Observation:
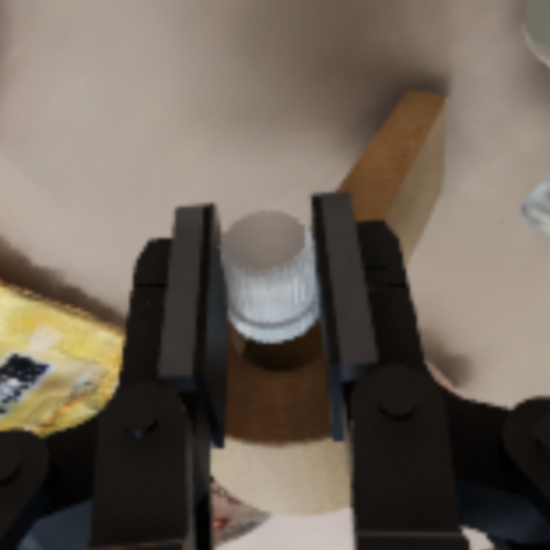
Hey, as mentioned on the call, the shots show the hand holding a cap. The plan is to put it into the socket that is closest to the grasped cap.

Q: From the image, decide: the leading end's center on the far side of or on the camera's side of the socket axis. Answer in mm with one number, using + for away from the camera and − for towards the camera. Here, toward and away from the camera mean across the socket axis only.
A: -6
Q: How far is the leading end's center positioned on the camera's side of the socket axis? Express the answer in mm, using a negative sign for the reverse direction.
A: 6
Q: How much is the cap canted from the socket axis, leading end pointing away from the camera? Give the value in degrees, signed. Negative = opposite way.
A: -2
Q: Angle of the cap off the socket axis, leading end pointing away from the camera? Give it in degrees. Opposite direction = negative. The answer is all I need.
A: -2
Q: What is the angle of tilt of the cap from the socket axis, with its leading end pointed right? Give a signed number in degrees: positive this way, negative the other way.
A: -4
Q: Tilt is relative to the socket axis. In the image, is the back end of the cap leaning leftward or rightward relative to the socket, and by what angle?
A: Rightward, 4°
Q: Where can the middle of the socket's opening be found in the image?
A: (283, 327)
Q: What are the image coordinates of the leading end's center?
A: (274, 306)
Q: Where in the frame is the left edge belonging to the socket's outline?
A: (232, 338)
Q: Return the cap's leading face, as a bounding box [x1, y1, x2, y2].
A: [227, 270, 322, 345]
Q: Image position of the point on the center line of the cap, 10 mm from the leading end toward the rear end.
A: (270, 270)
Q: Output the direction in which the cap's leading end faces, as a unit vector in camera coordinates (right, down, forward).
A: [0.12, 0.66, 0.74]
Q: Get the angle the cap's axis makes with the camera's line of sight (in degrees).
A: 40
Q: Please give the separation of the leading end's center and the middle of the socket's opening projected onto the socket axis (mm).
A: 15
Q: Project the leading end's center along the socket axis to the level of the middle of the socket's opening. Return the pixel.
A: (285, 351)
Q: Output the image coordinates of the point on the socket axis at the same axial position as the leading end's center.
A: (273, 280)
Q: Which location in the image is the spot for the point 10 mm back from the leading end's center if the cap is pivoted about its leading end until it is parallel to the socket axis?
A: (266, 272)
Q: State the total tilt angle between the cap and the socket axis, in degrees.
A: 4
